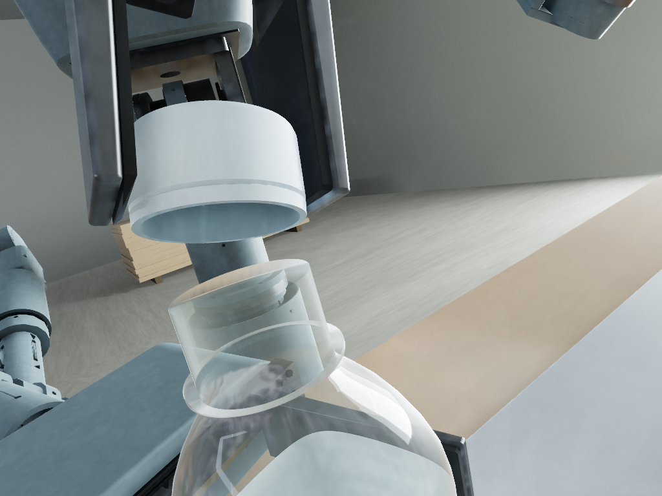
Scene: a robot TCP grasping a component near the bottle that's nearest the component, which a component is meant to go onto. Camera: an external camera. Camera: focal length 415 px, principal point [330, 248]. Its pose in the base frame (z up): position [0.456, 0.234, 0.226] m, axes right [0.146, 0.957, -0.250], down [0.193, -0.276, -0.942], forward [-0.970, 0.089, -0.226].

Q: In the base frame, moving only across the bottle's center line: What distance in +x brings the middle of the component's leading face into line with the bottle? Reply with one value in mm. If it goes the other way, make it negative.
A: 0.0

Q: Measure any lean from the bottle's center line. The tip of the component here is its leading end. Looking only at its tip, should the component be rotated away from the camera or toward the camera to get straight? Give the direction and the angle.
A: Away from the camera, 20°

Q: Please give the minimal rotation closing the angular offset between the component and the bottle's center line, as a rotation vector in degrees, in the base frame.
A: [9, 21, 0]

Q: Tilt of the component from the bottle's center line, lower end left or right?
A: Left

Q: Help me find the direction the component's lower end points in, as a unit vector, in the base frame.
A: [0.36, -0.15, -0.92]
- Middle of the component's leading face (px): [223, 225]
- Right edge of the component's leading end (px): [306, 217]
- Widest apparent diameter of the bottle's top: 147 px
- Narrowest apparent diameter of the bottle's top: 36 px
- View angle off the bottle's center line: 76°
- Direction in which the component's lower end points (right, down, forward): [0.14, 0.98, -0.16]
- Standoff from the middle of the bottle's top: 14.1 mm
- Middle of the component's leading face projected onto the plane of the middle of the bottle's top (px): [242, 283]
